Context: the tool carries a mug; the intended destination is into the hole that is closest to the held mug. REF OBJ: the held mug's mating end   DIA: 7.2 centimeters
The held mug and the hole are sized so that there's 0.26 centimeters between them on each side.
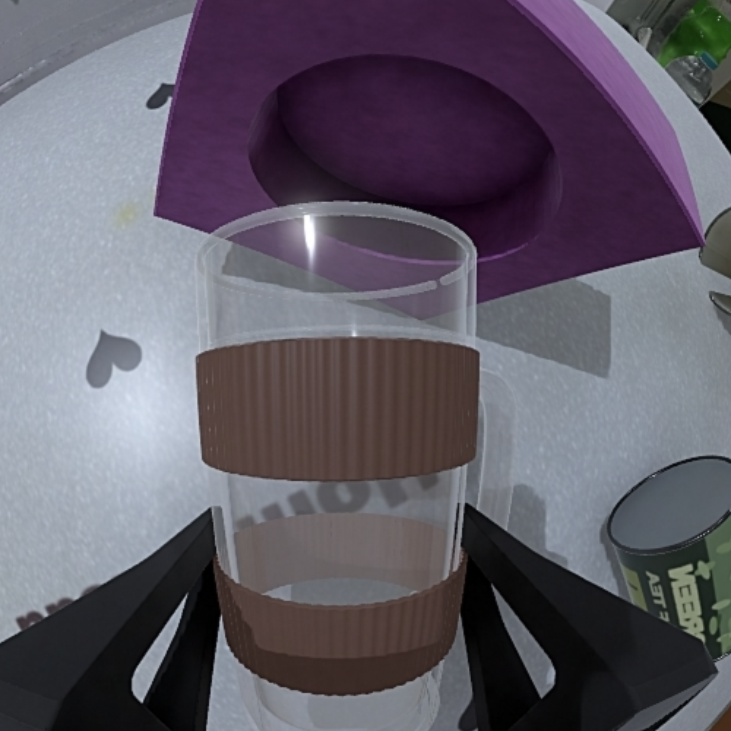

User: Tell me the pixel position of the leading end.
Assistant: (335, 261)

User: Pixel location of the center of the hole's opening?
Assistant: (400, 185)

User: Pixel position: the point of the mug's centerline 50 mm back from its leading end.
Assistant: (338, 454)

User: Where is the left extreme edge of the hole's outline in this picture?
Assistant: (248, 156)

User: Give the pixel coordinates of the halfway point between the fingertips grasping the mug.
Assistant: (339, 523)

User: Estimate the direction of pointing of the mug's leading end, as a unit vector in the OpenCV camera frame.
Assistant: [-0.02, -1.00, -0.05]

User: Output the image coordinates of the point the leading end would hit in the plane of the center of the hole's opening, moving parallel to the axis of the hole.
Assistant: (349, 209)

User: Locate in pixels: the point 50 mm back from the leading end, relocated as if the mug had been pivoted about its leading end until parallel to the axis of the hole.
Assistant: (288, 451)

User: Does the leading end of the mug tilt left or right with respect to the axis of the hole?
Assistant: left

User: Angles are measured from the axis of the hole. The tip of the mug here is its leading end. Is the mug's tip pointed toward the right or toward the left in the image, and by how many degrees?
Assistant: Toward the left, 14°

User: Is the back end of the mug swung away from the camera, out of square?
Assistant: Yes

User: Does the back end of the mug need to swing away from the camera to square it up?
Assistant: No

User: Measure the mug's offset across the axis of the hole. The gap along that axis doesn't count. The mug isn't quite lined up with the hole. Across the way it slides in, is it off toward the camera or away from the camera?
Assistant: away
